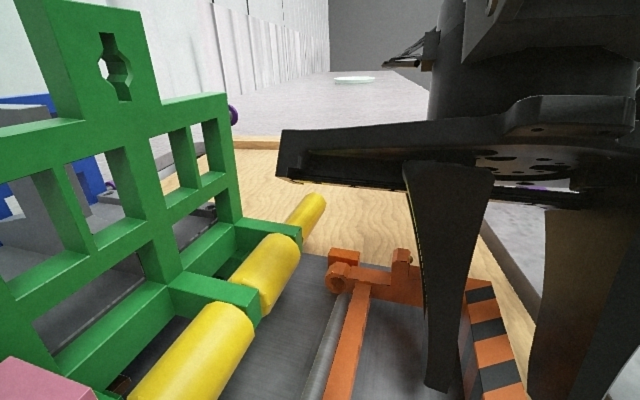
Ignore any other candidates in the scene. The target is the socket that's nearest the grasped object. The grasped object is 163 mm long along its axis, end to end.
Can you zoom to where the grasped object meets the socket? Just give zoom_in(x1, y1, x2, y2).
zoom_in(300, 250, 400, 350)
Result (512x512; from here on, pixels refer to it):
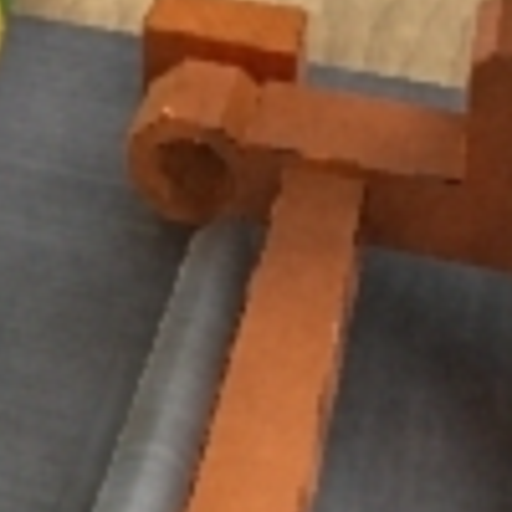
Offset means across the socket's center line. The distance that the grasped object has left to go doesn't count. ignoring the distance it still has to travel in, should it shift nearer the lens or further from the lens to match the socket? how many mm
nearer the lens, 1 mm
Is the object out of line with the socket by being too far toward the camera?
No
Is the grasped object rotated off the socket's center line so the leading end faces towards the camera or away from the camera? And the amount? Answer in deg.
Away, 12°
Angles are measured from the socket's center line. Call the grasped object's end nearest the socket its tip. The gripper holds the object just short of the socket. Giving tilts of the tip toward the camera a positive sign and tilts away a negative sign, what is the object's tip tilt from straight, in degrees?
-12°
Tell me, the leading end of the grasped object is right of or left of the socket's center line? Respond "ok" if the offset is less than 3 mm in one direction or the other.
Right
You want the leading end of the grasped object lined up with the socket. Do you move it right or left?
Left
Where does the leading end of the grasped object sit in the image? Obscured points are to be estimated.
(231, 224)
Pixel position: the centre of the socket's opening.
(191, 173)
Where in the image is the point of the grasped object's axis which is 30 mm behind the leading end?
(162, 437)
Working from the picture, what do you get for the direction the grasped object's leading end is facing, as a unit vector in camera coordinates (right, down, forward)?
[0.25, -0.24, 0.94]
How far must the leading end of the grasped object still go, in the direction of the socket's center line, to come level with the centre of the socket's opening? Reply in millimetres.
3 mm
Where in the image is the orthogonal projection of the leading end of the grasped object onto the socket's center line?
(182, 196)
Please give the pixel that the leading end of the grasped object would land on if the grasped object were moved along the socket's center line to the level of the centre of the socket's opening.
(239, 200)
